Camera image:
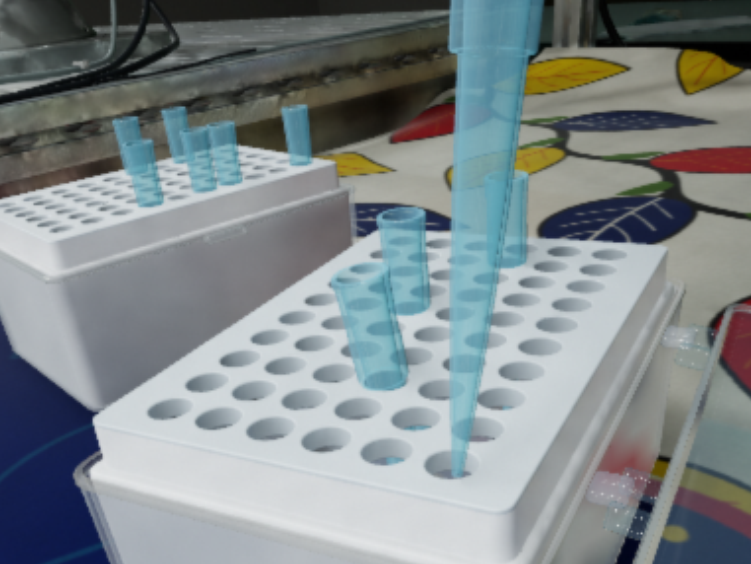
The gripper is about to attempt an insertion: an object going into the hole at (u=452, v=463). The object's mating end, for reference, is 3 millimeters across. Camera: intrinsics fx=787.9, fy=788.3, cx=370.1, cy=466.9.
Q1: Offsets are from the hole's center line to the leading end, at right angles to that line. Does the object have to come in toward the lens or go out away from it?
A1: out
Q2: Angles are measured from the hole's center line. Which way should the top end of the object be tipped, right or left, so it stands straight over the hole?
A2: It should be tipped left.
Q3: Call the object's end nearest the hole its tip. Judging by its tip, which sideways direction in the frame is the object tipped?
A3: Left
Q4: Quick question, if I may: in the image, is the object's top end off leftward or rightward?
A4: It is off 6° rightward.
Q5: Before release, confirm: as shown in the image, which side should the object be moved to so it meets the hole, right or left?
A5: Left
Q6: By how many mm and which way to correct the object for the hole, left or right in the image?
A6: 0.7 mm left
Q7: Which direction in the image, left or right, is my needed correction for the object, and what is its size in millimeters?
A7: Left, 0.7 mm
